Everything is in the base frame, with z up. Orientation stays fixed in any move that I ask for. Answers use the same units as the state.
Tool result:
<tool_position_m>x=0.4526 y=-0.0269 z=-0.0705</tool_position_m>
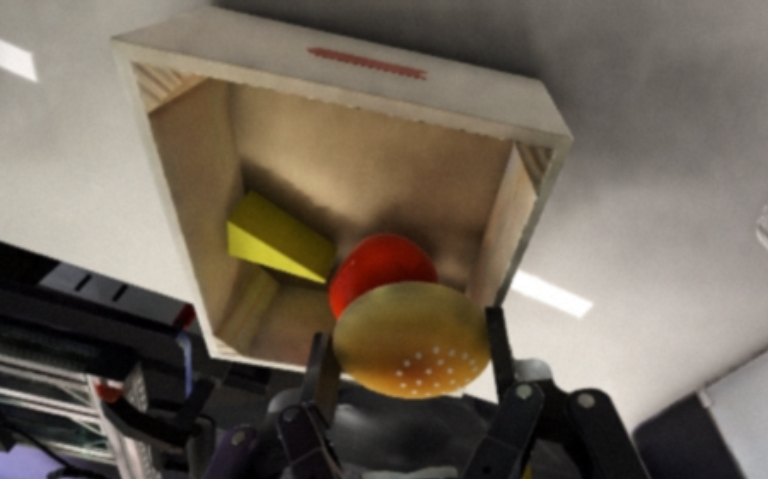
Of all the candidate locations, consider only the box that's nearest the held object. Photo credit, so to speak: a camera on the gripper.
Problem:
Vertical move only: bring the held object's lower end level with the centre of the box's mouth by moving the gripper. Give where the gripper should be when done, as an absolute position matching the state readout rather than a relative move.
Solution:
x=0.4526 y=-0.0269 z=-0.0739
